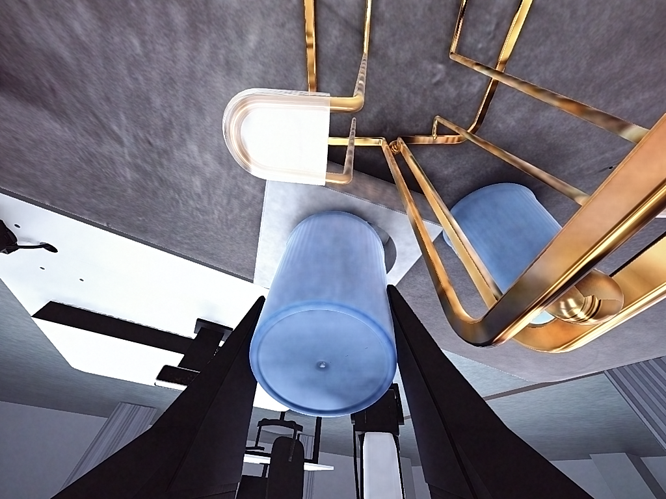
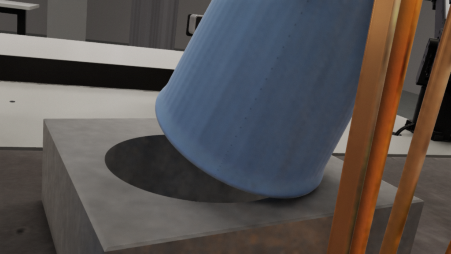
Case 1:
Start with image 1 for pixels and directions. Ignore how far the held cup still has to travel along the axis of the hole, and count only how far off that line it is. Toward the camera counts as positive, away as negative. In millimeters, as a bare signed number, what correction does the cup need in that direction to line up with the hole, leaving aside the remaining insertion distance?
-12
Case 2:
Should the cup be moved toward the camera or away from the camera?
away from the camera
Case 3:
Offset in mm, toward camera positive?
12 mm
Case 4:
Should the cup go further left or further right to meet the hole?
right
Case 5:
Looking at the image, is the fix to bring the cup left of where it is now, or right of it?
The fix is to bring it right.
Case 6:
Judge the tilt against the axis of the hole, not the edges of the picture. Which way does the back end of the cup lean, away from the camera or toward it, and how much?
Toward the camera, 22.9 degrees.
